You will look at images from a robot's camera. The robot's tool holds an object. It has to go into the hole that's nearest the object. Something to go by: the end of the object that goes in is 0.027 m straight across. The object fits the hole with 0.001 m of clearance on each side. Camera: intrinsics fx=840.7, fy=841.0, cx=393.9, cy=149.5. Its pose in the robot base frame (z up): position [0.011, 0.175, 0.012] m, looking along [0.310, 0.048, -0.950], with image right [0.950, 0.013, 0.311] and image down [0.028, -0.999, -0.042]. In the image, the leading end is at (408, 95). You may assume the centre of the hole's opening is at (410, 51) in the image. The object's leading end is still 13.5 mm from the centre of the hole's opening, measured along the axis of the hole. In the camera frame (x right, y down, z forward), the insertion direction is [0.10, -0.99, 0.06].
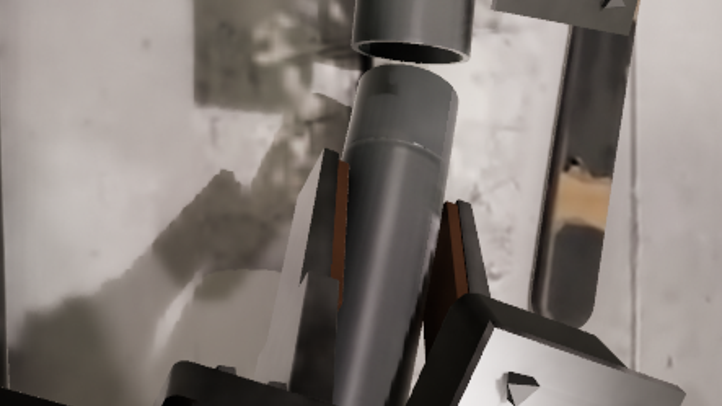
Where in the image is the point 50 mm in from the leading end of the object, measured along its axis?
(368, 269)

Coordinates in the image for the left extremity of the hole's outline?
(357, 46)

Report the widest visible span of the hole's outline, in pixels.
106 px

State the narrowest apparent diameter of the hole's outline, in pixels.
19 px

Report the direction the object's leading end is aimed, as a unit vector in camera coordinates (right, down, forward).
[0.19, -0.84, 0.50]

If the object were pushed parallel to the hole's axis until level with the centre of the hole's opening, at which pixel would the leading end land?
(413, 44)

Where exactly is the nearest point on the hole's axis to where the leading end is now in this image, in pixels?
(405, 99)

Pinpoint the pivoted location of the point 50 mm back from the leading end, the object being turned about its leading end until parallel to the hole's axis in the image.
(388, 286)

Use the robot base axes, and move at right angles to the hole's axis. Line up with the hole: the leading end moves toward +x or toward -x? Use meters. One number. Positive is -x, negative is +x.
-0.0028

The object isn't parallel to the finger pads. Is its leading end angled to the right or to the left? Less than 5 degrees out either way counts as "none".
none

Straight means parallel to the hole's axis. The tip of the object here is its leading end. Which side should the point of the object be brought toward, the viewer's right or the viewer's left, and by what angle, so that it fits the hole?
The viewer's left, 5.7°

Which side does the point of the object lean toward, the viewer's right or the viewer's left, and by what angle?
The viewer's right, 5.7°

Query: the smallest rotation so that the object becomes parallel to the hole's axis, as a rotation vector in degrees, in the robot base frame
[24, -2, 14]

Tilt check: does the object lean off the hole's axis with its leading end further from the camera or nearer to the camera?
Further

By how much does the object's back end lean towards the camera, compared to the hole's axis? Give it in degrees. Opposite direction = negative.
+27.0

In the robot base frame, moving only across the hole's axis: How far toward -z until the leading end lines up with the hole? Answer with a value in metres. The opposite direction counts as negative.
+0.0105

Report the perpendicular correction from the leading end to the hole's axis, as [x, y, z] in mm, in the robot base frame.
[2.8, 0.0, -10.5]

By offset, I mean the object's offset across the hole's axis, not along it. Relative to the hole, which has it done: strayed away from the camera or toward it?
toward

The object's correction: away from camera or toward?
Away from the camera.
